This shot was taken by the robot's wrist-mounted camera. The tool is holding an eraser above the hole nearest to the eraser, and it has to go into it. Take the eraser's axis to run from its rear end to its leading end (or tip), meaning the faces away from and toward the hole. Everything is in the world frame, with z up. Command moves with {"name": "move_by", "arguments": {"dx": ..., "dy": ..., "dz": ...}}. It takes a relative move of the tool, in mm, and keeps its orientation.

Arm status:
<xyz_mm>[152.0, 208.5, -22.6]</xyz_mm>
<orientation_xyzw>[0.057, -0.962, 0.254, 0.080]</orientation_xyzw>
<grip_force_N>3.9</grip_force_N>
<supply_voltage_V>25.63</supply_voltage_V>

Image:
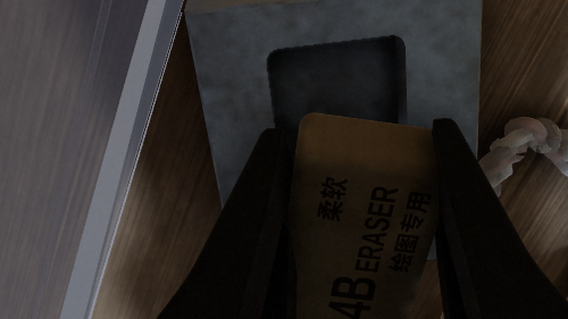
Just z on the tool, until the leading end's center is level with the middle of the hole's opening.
{"name": "move_by", "arguments": {"dx": 0.0, "dy": 0.0, "dz": -12.0}}
